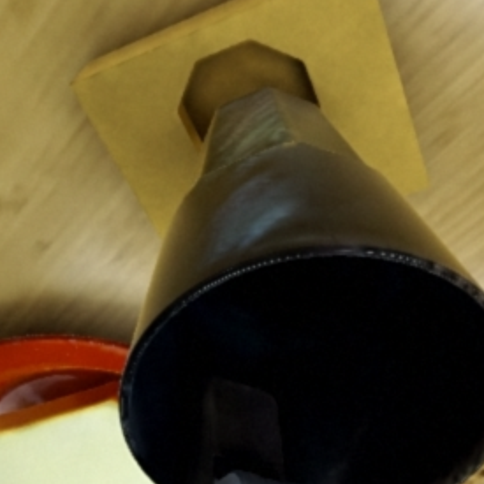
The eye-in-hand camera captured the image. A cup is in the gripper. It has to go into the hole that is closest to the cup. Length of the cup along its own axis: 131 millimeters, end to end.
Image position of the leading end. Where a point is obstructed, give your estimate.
(266, 150)
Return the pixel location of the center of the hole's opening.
(249, 111)
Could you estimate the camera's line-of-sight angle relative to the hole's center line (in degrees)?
22
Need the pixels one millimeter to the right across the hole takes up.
2.4
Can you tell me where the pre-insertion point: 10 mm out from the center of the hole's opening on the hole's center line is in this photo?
(248, 121)
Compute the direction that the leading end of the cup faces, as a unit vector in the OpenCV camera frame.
[-0.02, -0.45, 0.89]
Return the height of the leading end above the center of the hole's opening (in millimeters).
6.9
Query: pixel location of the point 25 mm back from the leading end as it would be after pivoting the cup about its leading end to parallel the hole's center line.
(267, 179)
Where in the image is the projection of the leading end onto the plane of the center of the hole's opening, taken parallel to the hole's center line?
(265, 142)
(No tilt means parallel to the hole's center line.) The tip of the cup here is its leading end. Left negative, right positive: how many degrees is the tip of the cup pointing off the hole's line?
-4°
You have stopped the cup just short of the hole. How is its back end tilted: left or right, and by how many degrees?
Right, 4°
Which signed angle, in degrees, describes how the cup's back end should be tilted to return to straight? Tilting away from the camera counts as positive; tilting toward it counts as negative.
+3°
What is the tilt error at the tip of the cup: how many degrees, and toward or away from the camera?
3° away from the camera
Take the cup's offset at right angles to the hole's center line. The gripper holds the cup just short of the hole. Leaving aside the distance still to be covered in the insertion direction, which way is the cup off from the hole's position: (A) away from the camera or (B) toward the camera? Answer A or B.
A
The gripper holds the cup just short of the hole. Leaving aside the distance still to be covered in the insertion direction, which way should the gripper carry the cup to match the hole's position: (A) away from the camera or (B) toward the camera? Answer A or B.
B
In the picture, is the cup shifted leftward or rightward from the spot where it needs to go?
It's shifted rightward.
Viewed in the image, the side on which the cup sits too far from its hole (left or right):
Right
